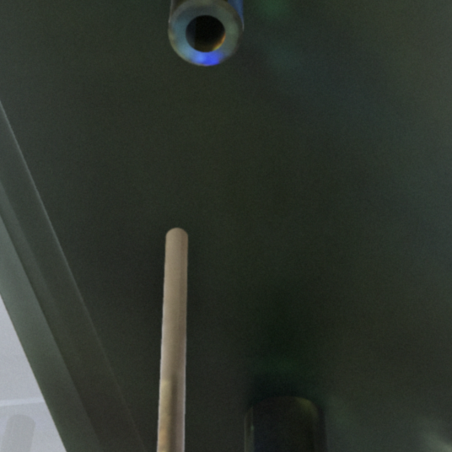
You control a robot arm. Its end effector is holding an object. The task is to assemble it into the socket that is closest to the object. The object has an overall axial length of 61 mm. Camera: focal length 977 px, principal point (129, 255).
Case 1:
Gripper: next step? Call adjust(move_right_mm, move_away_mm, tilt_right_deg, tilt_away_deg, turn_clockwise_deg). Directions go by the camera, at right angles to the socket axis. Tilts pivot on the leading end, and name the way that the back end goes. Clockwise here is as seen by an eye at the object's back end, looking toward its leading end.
adjust(1.3, -14.7, -2, -3, 0)
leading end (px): (176, 234)
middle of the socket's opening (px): (205, 33)
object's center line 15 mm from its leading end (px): (173, 359)
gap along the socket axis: 10.8 mm
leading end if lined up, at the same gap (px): (201, 96)
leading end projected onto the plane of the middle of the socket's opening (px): (182, 166)
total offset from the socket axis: 14.8 mm
